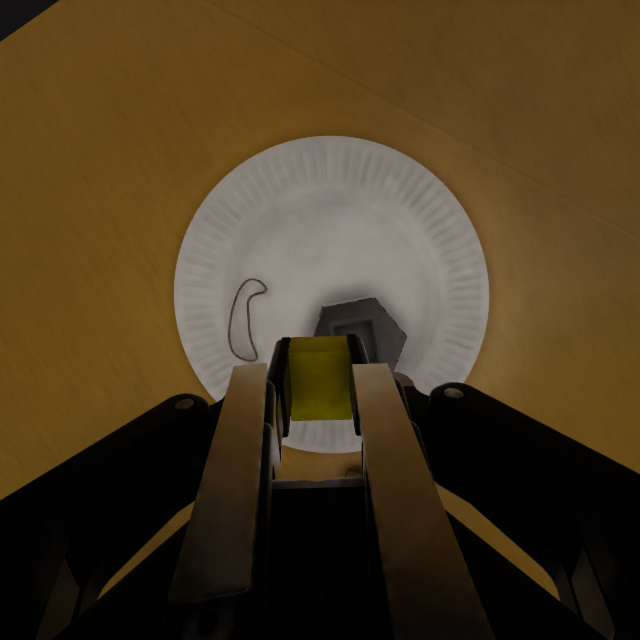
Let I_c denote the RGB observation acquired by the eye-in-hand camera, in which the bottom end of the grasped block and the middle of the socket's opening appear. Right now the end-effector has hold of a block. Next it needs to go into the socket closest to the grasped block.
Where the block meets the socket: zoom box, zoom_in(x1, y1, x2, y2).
zoom_in(210, 280, 410, 480)
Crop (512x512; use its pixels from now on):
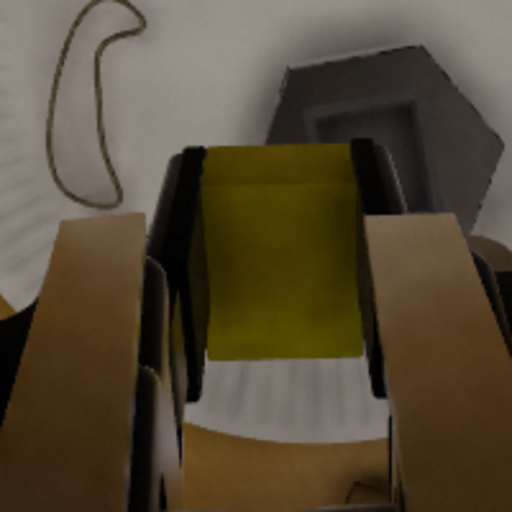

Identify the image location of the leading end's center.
(282, 225)

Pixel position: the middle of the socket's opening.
(375, 169)

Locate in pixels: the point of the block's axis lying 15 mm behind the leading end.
(282, 269)

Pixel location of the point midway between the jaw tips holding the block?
(281, 200)

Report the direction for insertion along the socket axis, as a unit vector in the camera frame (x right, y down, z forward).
[-0.01, -0.12, 0.99]

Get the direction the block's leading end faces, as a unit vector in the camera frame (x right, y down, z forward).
[-0.01, -0.33, 0.94]

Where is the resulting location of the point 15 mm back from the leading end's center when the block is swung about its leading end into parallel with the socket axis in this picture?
(282, 251)

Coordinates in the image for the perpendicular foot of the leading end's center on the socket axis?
(430, 258)

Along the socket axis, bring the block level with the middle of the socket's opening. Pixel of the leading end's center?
(279, 147)

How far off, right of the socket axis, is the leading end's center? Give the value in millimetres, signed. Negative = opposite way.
-27.0

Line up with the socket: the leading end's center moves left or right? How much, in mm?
Right, 27.0 mm

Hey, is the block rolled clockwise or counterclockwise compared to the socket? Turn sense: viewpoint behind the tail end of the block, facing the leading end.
Clockwise

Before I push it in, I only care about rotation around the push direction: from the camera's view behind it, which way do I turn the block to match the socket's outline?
Counterclockwise

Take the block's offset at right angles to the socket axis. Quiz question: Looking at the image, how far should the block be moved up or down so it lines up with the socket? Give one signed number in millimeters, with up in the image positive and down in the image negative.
-6.2 mm

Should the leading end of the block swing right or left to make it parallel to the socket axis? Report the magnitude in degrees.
0°

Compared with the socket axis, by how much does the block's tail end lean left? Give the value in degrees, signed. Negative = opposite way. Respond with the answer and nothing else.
0

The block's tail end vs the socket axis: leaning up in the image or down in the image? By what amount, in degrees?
Down, 12°

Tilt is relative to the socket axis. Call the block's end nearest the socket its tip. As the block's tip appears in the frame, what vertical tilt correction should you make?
Tip tilted down
